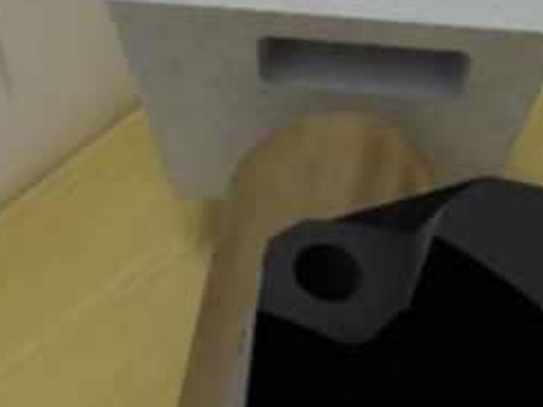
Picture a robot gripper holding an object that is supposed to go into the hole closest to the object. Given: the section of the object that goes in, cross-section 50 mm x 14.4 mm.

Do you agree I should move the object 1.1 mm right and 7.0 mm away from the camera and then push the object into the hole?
No. That move goes the wrong way. Turn the object 2.3° clockwise, as seen from its tail end. Move the object 1.1 mm right and 7.0 mm towards the camera. Then guide it straight in.
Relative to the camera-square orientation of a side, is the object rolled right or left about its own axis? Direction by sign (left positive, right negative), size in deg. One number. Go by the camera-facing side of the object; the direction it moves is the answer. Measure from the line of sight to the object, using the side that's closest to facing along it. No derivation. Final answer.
5.6
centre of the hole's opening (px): (360, 69)
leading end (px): (345, 128)
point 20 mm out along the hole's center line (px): (348, 136)
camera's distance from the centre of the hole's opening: 17.4 cm
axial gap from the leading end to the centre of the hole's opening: 11.9 mm
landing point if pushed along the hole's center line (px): (352, 89)
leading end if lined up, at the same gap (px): (353, 108)
